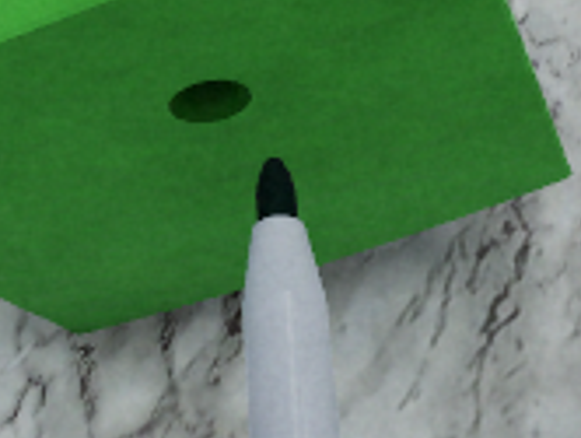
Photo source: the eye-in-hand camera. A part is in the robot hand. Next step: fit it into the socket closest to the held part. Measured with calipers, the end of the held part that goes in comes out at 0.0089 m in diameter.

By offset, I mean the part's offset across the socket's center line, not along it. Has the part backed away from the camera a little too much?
No
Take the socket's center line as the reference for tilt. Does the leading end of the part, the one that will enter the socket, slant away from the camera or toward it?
away
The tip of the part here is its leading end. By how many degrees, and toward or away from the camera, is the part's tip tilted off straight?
4.2 degrees, away from the camera.
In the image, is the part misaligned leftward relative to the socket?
No
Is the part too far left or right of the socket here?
right
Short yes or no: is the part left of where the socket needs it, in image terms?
No
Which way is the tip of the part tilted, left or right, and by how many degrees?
Right, 6.8 degrees
